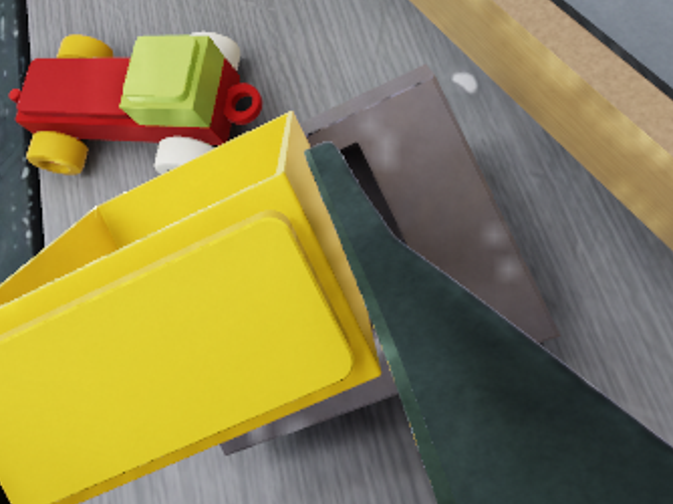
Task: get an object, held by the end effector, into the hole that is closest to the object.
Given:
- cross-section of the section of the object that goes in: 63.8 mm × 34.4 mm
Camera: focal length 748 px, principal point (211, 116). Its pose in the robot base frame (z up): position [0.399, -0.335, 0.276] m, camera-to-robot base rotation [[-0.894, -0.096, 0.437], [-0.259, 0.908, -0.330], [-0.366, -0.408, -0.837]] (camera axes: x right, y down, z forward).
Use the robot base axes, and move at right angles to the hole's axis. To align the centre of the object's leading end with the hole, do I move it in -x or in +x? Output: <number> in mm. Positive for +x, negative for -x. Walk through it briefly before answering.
Move right ≈ 20.1 mm, along [-0.91, 0.10, -0.40]
Move away from the camera ≈ 6.9 mm, along [0.29, 0.84, -0.47]
x: 20.1 × -0.91 + 6.9 × 0.29 = -16.3 mm
Answer: -16.3

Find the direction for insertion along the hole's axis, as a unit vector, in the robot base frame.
[0.29, -0.54, -0.79]

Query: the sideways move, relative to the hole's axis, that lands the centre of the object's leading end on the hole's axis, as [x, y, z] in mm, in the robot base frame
[-16.3, 7.8, -11.2]

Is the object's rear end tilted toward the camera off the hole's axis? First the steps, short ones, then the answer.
If it were straight, the object would be seen about 21° from end-on
It's seen about 14° from end-on
Its rear end leans 21 - 14 = 7° toward the camera, so its leading end points away from the camera
Answer: Yes

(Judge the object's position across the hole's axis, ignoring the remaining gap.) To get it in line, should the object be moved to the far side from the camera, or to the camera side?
To the far side from the camera, 6.9 mm.

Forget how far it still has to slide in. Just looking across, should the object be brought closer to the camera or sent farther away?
farther away
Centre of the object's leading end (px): (217, 214)
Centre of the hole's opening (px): (280, 246)
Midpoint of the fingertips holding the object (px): (156, 290)
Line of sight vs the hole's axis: 22 degrees
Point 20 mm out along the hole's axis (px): (274, 273)
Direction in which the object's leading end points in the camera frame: [0.12, -0.10, 0.99]
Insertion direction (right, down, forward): [0.17, -0.20, 0.97]
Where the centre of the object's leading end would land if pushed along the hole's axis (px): (224, 201)
